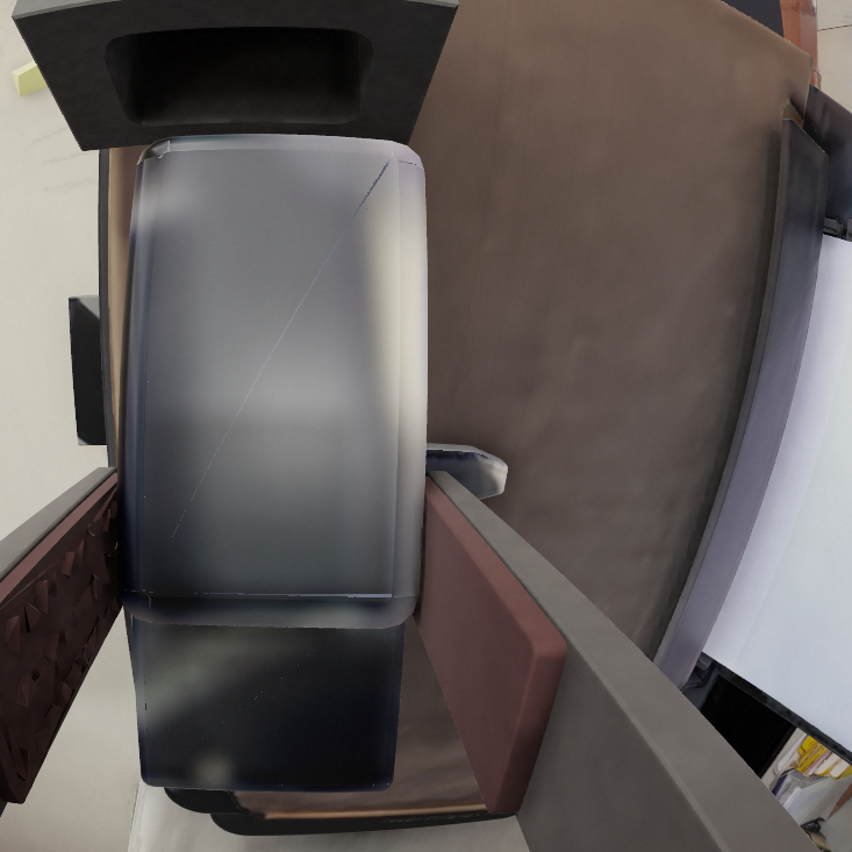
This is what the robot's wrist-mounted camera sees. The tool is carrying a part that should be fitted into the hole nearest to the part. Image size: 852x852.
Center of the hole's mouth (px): (239, 78)
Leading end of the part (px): (281, 163)
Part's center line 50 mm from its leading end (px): (272, 450)
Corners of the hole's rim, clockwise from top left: (96, 38), (377, 32), (357, 126), (129, 128)
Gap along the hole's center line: 20.2 mm
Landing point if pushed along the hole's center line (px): (284, 81)
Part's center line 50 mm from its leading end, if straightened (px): (274, 448)
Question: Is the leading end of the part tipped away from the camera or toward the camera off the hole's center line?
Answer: Toward
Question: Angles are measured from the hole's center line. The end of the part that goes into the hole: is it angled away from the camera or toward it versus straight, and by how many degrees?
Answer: Toward the camera, 5°
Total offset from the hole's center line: 8.2 mm
